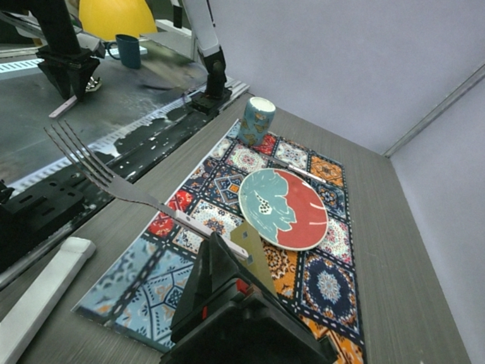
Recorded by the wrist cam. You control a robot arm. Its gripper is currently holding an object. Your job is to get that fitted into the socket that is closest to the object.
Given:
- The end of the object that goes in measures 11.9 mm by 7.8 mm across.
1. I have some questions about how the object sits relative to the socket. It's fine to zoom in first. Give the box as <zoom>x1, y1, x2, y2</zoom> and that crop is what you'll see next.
<zoom>190, 190, 290, 290</zoom>
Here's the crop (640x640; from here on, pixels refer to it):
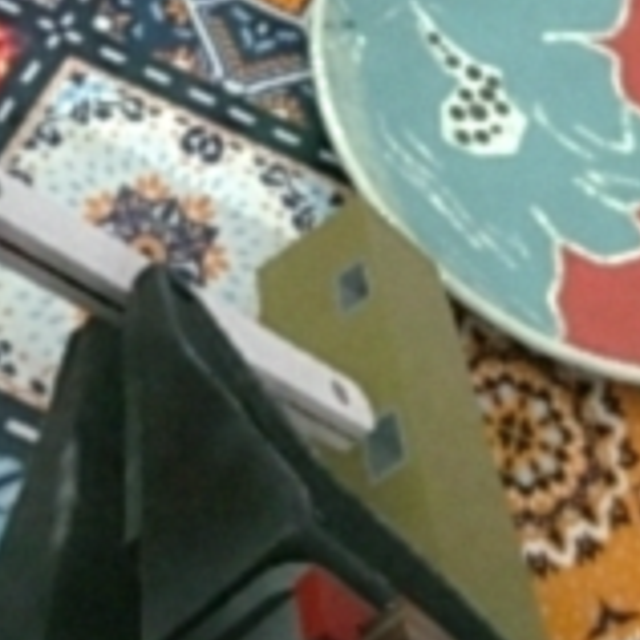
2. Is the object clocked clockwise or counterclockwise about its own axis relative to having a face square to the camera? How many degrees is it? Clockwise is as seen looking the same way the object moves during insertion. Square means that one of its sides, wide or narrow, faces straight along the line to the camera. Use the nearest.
clockwise, 34°
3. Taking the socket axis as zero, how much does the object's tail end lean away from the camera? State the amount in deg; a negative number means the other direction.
-8
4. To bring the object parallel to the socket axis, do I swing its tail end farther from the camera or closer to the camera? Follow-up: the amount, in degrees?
farther, 8°
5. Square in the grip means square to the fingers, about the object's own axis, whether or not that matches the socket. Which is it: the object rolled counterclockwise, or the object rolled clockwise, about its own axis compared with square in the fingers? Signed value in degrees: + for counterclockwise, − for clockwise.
-4
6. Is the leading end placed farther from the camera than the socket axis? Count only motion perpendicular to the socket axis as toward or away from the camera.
no
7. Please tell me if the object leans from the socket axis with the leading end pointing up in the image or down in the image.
up
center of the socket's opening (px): [383, 443]
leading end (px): [358, 422]
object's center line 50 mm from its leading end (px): [195, 329]
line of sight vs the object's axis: 41°
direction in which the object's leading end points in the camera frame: [0.59, 0.57, 0.57]
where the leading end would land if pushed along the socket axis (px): [399, 454]
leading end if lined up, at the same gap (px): [342, 412]
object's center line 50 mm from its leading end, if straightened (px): [191, 294]
